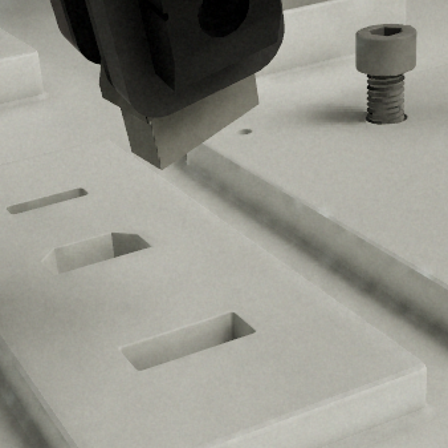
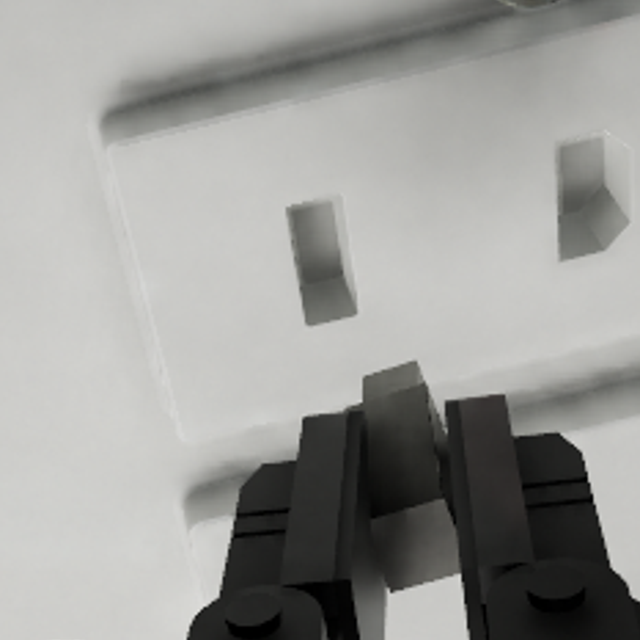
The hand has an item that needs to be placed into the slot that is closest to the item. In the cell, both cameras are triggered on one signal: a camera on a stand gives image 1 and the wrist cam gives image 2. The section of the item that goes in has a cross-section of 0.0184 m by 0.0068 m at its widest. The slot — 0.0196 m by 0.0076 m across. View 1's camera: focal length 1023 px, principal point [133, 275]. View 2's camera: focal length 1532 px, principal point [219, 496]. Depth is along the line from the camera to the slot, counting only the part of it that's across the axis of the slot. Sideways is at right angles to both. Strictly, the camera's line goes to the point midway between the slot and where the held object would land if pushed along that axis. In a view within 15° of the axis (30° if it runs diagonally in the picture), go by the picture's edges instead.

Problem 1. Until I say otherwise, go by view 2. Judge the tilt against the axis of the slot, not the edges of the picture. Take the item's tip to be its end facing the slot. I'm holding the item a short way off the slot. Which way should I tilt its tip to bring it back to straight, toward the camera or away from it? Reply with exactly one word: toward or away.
toward
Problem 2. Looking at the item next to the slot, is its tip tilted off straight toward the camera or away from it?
Its tip is tilted off away from the camera.
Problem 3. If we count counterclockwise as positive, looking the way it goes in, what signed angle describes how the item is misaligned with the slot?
12.2°
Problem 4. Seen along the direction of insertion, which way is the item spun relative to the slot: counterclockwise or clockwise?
It's spun counterclockwise.
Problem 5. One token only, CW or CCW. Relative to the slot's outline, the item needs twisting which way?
CW
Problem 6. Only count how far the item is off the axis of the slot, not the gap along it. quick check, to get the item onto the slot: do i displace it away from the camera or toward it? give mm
toward the camera, 7 mm
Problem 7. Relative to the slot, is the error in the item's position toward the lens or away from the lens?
Away from the lens
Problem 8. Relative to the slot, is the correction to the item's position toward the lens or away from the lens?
Toward the lens
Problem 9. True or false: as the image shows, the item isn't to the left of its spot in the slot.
True
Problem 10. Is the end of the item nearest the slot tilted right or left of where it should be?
right
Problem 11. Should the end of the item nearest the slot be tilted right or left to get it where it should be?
left
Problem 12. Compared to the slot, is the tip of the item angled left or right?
Right.
